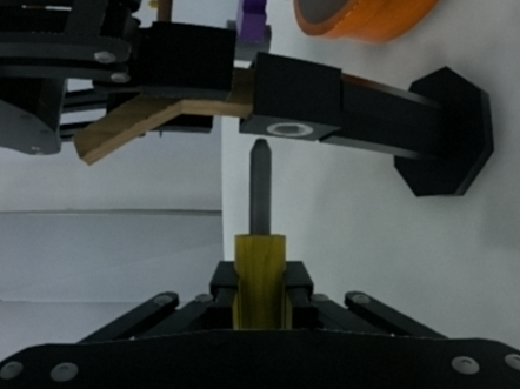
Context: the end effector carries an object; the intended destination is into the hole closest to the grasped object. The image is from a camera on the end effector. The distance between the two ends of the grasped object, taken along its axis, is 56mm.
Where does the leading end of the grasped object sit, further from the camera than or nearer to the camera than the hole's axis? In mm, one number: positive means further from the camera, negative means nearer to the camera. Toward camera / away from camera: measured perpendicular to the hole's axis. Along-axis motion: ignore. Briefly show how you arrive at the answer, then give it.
Leading end at (261, 138), hole at (289, 129)
Gap along the axis ≈ 4.1 mm
Pushed straight in, it lands at (261, 125)
Its miss has a component of 3.5 px nearer to the camera
Scale that way ≈ 0.95 px/mm
Offset = 3.5 / 0.95 = 3.7 mm
Answer: -3.7
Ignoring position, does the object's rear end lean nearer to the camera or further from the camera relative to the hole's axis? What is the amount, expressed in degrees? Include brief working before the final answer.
If it were straight, the object would be seen about 75° from end-on
It's seen about 76° from end-on
Its rear end leans 76 - 75 = 1° further from the camera, so its leading end points nearer to the camera
Answer: Further, 1°
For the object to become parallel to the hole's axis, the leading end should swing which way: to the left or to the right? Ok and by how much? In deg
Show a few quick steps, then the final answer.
Leading end at (261, 138)
50 mm back along its center line: (260, 308)
If it were straight, that would be at (256, 308)
The difference has a component of 3.0 px to the right
At about 3.37 px/mm, that's 3.0 / 3.37 = 0.9 mm
Its rear end leans asin(0.9 / 50) = 1° that way, so its leading end points to the left
Answer: Right, 1°
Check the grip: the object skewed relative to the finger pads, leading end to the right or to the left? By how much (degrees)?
0°
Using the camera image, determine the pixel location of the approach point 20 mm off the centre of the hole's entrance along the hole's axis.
(288, 194)
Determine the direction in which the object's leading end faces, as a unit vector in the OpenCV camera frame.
[0.01, -1.00, -0.08]
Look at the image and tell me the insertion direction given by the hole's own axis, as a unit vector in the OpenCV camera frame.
[0.03, -1.00, -0.06]
